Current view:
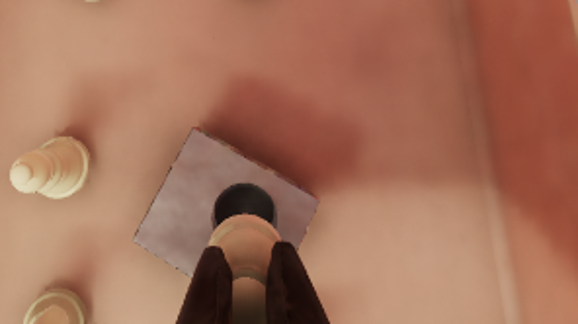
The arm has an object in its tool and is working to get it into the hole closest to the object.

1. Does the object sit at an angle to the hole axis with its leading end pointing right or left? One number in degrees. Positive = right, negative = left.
1
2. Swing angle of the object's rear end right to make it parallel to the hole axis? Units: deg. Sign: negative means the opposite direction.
1
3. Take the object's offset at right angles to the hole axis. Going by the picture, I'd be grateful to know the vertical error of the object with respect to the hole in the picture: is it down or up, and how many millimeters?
Down, 1.6 mm
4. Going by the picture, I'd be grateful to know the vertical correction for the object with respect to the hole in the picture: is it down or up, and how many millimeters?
Up, 1.6 mm
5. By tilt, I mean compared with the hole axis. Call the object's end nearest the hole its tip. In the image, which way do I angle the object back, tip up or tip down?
Tip down
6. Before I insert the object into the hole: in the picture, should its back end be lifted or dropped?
Lifted
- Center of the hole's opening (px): (244, 218)
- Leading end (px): (245, 252)
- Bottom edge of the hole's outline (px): (244, 254)
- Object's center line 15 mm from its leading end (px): (245, 294)
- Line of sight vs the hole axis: 8°
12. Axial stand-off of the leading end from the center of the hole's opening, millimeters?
Can't tell exactly when looking along the axis: roughly 28 to 44 mm. A side view would settle it.
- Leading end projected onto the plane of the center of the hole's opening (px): (244, 224)
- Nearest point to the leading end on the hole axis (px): (245, 243)
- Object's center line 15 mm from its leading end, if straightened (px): (246, 272)
